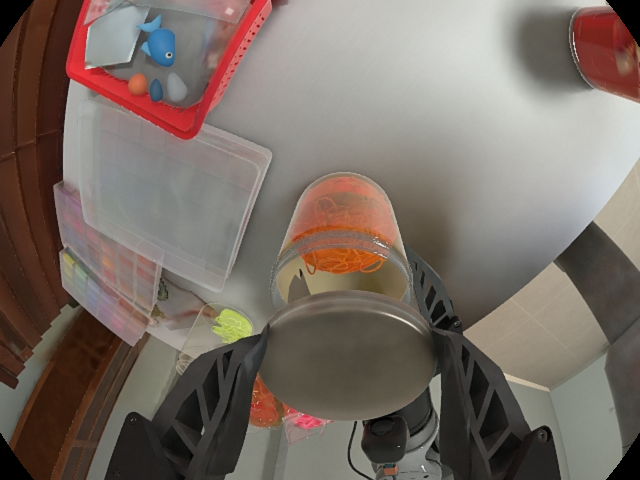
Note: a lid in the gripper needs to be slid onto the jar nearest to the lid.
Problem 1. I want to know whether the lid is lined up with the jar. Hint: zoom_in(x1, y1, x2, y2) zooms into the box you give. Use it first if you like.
zoom_in(250, 220, 510, 480)
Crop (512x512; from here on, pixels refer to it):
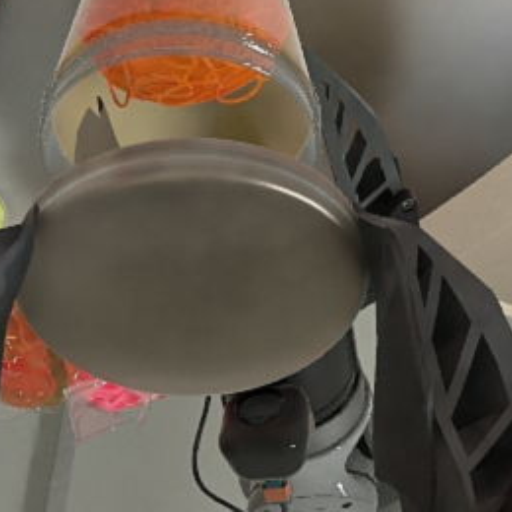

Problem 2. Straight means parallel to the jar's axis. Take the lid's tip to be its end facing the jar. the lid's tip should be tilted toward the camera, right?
yes

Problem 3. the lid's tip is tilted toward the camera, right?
no

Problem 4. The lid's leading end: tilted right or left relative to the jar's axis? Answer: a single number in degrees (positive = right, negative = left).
0
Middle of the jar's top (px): x=178, y=165
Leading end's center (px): x=189, y=282
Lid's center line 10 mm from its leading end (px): x=188, y=314
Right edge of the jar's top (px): x=320, y=166
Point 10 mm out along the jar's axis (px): x=177, y=193
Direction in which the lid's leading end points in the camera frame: [0.10, -0.35, 0.93]
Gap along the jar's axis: 36.4 mm
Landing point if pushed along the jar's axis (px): x=193, y=167
